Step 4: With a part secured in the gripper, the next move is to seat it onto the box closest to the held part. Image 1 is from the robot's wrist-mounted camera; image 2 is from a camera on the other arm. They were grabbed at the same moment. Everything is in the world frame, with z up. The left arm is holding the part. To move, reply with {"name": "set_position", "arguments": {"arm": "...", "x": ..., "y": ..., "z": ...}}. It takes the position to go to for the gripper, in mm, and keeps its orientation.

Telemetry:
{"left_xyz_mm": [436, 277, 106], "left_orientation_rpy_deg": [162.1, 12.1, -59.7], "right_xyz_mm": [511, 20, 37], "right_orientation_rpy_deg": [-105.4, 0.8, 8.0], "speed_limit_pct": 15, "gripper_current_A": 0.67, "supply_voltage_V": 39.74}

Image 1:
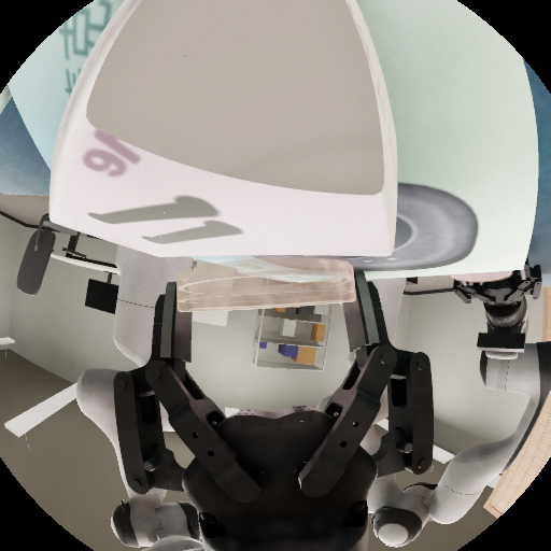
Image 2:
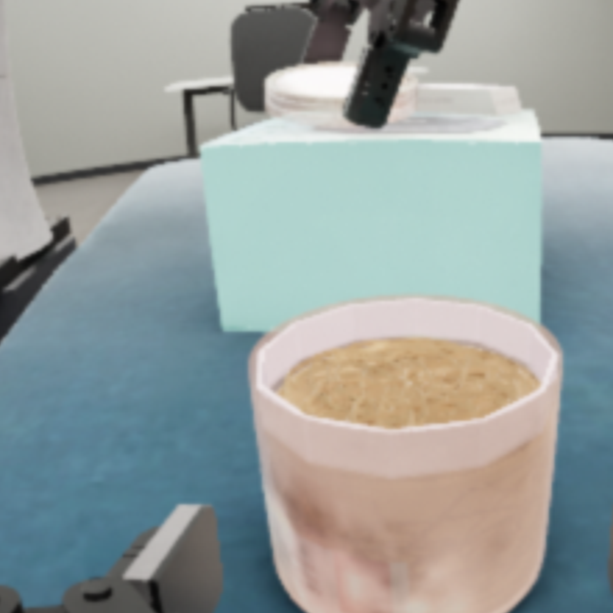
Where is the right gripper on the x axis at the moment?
511
